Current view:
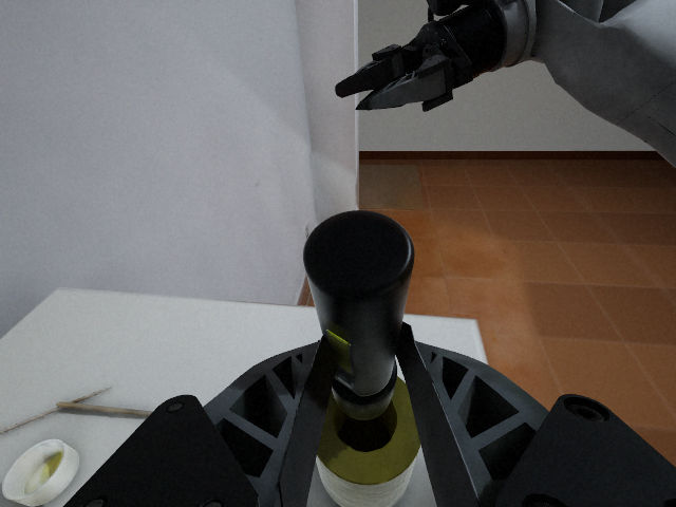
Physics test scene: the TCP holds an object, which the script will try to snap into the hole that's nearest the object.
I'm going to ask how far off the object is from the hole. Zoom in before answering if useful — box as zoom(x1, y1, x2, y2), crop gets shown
zoom(180, 197, 490, 507)
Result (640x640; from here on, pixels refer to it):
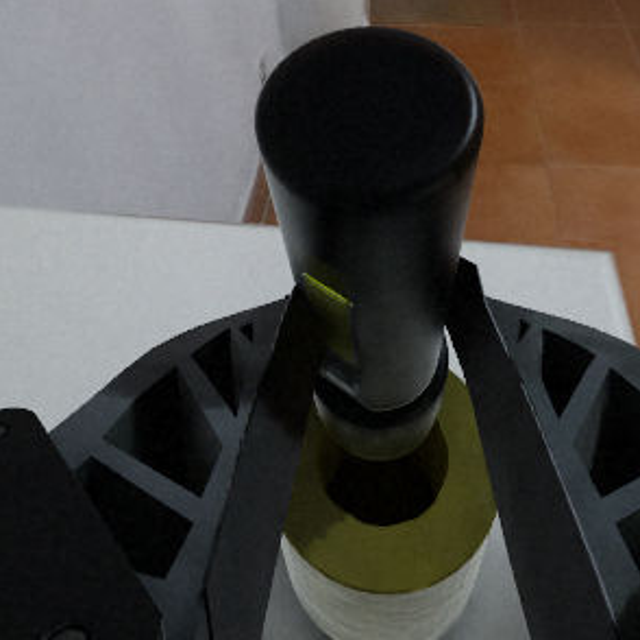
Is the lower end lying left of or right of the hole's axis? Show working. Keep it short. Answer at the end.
Lower end at (377, 395), hole at (381, 451)
Gap along the axis ≈ 5.9 mm
Pushed straight in, it lands at (377, 406)
Its miss has a component of 3.8 px left
Scale that way ≈ 3.91 px/mm
Offset = 3.8 / 3.91 = 1.0 mm
Final answer: left
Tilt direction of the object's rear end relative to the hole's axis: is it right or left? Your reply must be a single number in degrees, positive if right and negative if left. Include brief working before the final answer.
Lower end at (377, 395)
50 mm back along its center line: (375, 326)
If it were straight, that would be at (378, 277)
The difference has a component of 2.3 px left
At about 4.96 px/mm, that's 2.3 / 4.96 = 0.5 mm
Its rear end leans asin(0.5 / 50) = 1° that way, so its lower end points right
Final answer: -1
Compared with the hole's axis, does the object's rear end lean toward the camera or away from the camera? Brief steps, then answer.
If it were straight, the object would be seen about 27° from end-on
It's seen about 15° from end-on
Its rear end leans 27 - 15 = 12° toward the camera, so its lower end points away from the camera
Final answer: toward
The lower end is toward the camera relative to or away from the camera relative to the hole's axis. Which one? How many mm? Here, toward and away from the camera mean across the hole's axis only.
away, 11.2 mm
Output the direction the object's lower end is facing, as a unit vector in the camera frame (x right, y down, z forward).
[0.07, 0.61, 0.79]
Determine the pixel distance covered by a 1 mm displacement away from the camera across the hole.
4.2
